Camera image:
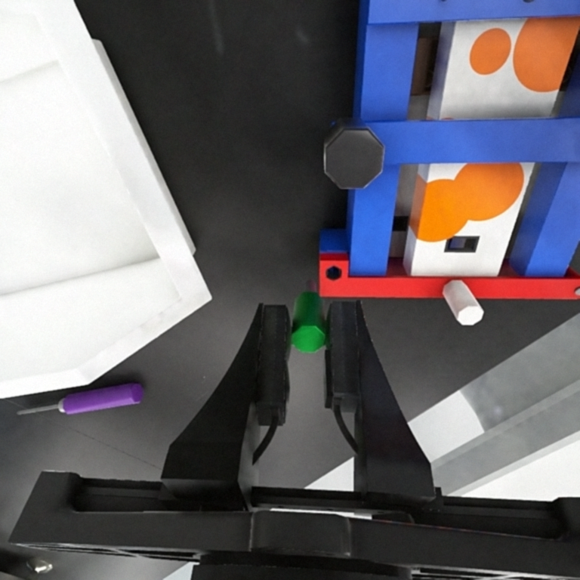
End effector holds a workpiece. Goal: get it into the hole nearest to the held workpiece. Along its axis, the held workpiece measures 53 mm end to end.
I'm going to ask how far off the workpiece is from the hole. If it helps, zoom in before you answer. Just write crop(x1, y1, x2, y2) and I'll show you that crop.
crop(250, 240, 350, 340)
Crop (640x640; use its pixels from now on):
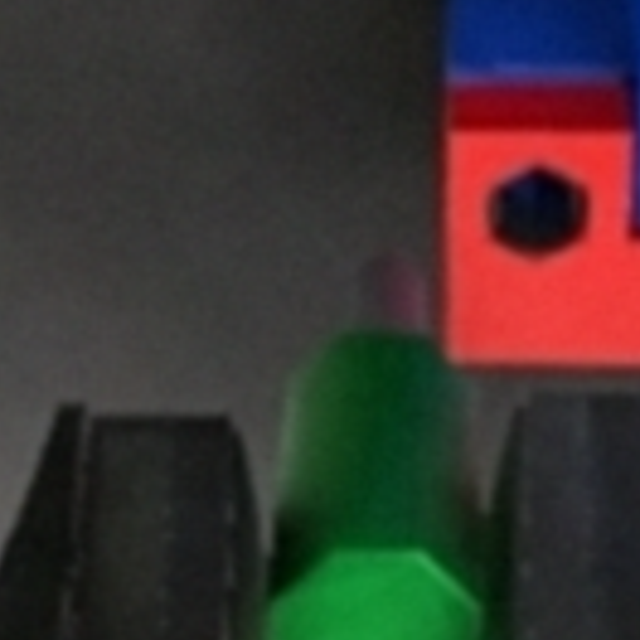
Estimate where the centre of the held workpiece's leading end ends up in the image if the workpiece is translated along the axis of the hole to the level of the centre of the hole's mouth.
(391, 195)
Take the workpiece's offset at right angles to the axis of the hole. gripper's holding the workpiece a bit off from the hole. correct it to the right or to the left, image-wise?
to the right
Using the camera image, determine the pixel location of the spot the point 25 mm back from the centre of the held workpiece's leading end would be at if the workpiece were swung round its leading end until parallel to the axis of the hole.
(379, 433)
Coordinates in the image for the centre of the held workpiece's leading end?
(388, 263)
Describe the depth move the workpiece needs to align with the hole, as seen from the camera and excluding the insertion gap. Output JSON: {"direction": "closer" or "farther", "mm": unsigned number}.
{"direction": "farther", "mm": 1.9}
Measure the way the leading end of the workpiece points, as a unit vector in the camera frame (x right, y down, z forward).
[0.07, -0.48, 0.88]
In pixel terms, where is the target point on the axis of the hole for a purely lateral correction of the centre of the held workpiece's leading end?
(542, 281)
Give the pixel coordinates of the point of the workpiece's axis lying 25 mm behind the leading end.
(382, 415)
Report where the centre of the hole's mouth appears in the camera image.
(537, 211)
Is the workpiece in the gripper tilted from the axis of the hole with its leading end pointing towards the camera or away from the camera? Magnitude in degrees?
4° away
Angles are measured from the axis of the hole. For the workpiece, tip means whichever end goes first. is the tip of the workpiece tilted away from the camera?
yes
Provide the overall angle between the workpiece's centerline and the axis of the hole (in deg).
4
